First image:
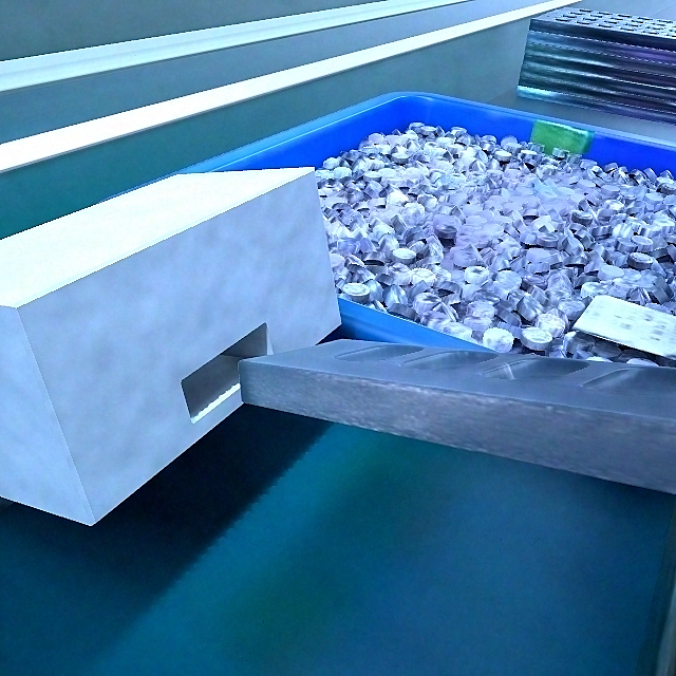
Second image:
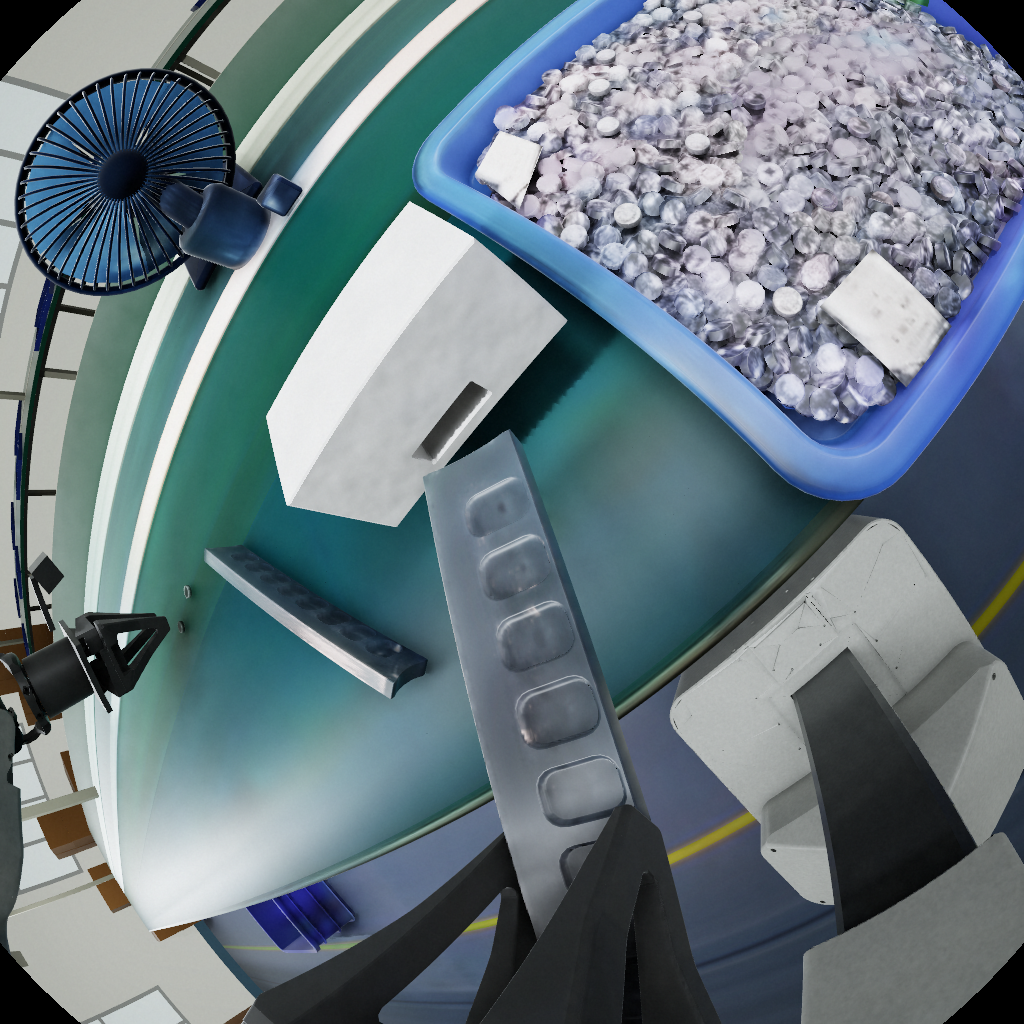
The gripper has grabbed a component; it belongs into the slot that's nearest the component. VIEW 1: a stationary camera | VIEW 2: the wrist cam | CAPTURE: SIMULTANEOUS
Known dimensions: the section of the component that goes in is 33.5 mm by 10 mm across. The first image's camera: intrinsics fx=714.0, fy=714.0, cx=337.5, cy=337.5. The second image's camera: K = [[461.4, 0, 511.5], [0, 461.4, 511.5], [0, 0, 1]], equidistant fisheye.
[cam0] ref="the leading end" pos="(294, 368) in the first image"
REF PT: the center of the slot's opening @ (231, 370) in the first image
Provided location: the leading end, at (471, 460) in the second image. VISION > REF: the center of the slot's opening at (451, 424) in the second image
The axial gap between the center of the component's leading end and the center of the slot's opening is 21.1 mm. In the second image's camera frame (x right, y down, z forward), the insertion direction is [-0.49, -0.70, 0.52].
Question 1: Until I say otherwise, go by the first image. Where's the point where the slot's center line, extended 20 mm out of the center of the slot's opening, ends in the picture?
(293, 378)
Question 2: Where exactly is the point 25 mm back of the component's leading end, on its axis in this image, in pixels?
(366, 378)
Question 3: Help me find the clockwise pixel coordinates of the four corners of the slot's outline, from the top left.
(180, 381), (266, 321), (274, 360), (192, 424)
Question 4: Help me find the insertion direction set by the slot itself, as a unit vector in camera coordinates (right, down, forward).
[-0.85, -0.08, 0.52]
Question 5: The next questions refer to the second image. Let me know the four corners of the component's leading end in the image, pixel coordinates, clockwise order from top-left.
(421, 476), (509, 427), (522, 444), (438, 489)
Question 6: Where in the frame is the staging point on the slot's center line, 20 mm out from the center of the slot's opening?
(476, 459)
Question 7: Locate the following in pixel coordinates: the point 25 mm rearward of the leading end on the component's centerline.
(488, 522)
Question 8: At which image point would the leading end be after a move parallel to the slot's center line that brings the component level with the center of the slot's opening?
(445, 422)
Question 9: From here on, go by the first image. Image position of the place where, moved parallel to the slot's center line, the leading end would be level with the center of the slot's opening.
(228, 360)
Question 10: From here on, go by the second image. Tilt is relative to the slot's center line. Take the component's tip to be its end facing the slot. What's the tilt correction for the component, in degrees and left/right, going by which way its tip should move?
15.1° left
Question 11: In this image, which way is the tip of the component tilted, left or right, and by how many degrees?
Right, 15.1 degrees
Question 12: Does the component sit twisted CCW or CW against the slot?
It sits twisted 15.3° CW.
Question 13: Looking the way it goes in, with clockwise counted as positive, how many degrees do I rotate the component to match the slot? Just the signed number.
-15.3
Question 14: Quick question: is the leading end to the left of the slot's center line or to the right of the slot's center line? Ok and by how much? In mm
1 mm left
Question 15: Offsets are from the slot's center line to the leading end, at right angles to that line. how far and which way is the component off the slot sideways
1 mm left
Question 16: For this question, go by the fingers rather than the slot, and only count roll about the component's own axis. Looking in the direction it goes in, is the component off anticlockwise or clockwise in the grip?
clockwise
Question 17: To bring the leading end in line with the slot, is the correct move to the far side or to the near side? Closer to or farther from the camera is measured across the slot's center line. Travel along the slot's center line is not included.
Far side
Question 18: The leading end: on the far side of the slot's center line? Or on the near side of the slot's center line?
Near side
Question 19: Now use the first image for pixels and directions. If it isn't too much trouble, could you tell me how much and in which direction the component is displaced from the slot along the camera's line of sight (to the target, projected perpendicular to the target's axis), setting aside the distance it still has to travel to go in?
2 mm toward the camera
